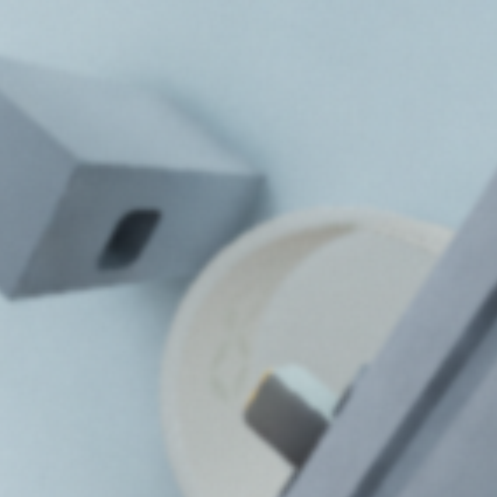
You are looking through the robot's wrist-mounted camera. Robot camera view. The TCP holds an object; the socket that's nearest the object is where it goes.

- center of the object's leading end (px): [265, 388]
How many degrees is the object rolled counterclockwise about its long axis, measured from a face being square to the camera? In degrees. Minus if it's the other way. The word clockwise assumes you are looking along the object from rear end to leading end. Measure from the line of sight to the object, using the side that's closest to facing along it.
26
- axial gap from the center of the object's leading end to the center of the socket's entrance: 50.7 mm
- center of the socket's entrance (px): [129, 240]
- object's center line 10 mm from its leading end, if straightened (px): [293, 412]
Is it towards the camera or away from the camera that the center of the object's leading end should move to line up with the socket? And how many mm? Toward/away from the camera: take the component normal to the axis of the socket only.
13.1 mm towards
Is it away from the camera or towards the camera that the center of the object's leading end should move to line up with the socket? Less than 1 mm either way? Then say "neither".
towards
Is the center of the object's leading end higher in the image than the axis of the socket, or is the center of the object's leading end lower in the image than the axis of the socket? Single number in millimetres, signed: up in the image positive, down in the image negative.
-5.8
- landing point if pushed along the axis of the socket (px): [131, 270]
